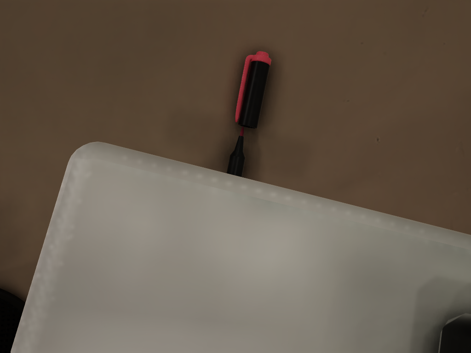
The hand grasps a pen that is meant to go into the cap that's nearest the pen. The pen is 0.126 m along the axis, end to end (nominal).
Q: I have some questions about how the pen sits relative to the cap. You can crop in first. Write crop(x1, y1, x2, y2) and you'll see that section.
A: crop(220, 100, 320, 200)
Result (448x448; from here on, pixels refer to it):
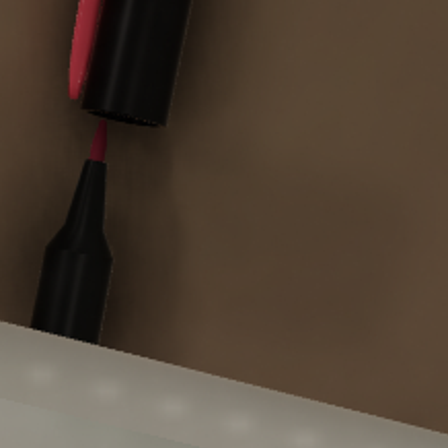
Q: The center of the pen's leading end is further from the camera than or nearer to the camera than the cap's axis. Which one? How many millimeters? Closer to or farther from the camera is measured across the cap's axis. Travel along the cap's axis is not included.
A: Hard to tell from this view: probably between 10.0 mm nearer and 3.0 mm further. I'd look again from closer, or from another side.
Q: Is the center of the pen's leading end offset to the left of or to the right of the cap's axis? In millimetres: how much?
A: 2.2 mm left
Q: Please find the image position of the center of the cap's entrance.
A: (123, 119)
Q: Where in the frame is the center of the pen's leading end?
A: (104, 119)
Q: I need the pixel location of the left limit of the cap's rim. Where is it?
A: (87, 111)
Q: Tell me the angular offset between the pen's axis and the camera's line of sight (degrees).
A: 85
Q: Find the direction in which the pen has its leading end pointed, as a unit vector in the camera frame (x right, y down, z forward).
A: [0.18, -0.98, -0.05]
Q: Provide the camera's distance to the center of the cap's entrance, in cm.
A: 18.8 cm
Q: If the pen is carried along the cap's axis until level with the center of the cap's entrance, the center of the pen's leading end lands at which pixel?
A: (105, 114)
